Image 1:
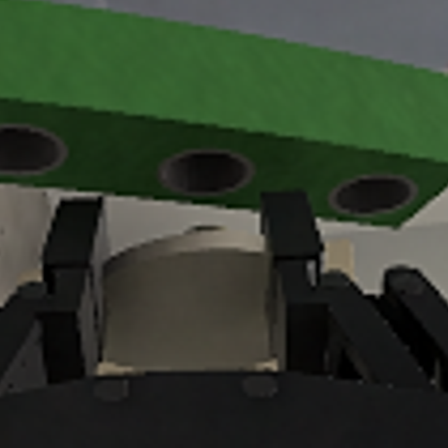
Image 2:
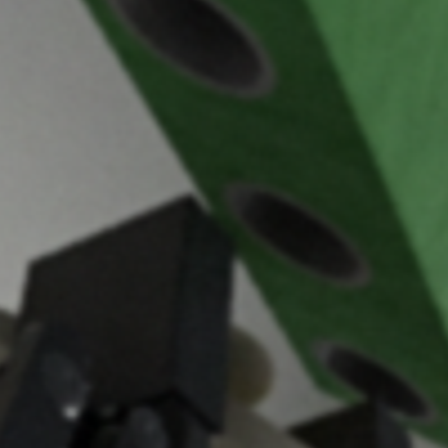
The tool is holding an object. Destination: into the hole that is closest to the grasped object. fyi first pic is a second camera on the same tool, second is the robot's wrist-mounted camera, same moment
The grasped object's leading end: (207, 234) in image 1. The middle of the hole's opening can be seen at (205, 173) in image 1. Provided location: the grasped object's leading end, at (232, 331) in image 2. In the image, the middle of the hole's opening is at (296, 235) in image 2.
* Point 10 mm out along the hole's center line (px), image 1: (207, 223)
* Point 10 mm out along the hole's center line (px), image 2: (244, 315)
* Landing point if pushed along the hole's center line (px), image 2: (295, 234)
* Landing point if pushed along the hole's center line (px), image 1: (204, 173)
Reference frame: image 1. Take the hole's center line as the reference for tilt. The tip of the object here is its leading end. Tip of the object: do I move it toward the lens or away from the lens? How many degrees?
Toward the lens, 6°
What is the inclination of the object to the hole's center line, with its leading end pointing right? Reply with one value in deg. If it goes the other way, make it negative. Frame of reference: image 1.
0
